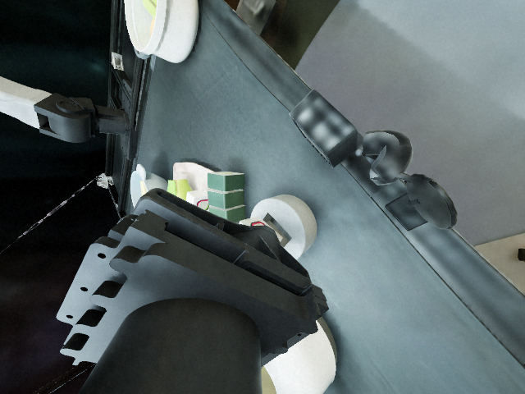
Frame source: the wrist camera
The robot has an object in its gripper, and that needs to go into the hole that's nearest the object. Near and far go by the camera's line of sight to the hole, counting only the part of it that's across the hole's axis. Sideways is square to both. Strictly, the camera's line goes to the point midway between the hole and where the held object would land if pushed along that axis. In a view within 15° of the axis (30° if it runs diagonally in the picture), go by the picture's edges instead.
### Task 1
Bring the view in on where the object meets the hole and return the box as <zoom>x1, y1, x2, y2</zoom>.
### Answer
<zoom>210, 170, 310, 270</zoom>
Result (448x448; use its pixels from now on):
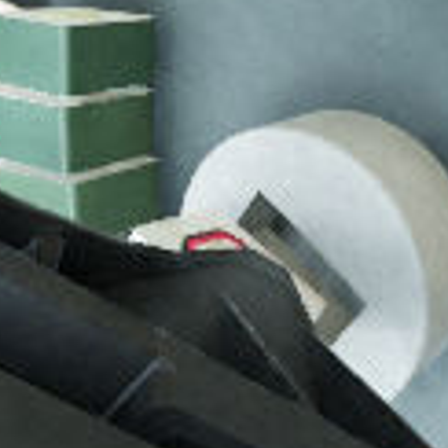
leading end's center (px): (247, 286)
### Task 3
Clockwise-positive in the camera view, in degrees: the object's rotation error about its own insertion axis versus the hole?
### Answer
-5°
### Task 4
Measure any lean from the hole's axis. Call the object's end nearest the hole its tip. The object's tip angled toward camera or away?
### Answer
away
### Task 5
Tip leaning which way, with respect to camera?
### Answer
Away from the camera.
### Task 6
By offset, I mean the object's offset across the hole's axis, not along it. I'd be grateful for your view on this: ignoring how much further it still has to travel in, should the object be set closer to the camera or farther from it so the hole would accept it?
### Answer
closer
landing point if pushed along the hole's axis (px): (263, 277)
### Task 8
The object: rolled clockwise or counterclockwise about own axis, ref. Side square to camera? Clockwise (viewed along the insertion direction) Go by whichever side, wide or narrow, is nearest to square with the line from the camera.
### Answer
counterclockwise
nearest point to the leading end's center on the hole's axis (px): (272, 283)
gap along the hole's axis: 0.0066 m
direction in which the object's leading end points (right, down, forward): [0.43, -0.02, 0.90]
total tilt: 16°
